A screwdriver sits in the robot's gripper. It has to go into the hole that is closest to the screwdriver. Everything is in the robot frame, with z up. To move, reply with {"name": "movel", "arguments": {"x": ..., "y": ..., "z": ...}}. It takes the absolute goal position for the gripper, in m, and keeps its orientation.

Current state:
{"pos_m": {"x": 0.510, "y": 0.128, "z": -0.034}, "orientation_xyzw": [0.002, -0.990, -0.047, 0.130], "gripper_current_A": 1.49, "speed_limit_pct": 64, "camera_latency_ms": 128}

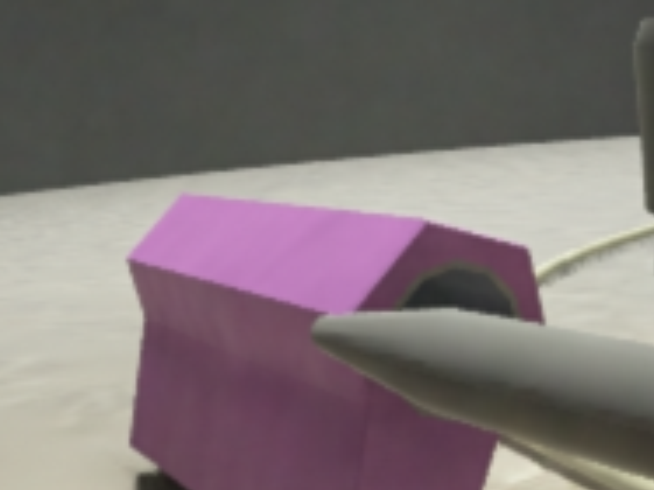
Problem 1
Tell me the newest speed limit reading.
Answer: 64%

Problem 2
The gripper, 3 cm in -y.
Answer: {"name": "movel", "arguments": {"x": 0.510, "y": 0.098, "z": -0.034}}
